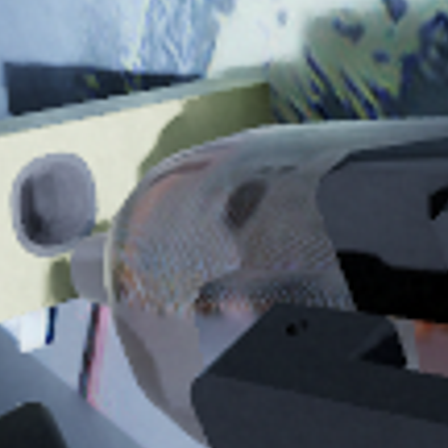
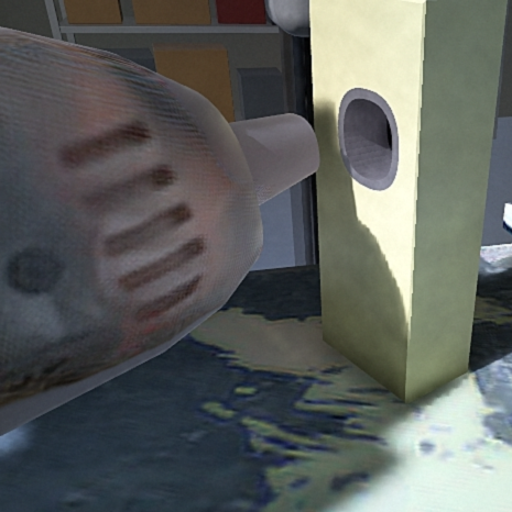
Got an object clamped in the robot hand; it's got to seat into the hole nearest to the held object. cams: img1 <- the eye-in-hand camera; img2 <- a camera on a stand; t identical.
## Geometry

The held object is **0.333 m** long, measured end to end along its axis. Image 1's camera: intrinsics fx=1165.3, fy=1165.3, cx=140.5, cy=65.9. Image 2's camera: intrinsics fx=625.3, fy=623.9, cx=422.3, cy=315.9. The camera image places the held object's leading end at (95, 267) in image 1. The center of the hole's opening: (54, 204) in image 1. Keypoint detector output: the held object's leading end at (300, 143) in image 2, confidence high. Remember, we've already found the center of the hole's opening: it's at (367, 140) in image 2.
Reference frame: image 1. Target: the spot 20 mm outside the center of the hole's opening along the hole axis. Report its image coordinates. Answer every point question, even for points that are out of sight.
(100, 213)

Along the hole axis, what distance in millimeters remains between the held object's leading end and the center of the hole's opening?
11 mm

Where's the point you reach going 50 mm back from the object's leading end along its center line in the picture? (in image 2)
(124, 207)

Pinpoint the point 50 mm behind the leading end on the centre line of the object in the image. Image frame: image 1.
(246, 276)

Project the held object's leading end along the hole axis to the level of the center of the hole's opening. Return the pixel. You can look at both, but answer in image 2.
(333, 137)

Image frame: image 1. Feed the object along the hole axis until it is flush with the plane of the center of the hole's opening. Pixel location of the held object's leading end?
(71, 260)

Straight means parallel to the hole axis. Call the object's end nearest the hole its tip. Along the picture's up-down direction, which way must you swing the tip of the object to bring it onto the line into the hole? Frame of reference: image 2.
Downward

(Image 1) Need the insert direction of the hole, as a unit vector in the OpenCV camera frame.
[-0.60, -0.01, 0.80]

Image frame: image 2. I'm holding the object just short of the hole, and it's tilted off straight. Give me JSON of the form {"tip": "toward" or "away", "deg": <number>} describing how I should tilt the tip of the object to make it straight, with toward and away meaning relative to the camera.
{"tip": "toward", "deg": 2.2}

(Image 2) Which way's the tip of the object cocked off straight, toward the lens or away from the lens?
Away

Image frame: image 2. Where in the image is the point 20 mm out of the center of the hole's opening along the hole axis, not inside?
(302, 152)

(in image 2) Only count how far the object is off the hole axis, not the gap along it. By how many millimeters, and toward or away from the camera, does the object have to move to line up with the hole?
15 mm toward the camera.

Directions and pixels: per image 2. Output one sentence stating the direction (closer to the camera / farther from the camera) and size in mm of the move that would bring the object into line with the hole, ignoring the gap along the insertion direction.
Move it 15 mm closer to the camera.

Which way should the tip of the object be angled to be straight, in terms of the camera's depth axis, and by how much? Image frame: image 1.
Away from the camera, 4.4°

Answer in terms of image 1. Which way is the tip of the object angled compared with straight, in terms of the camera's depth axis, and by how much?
Toward the camera, 4.4°
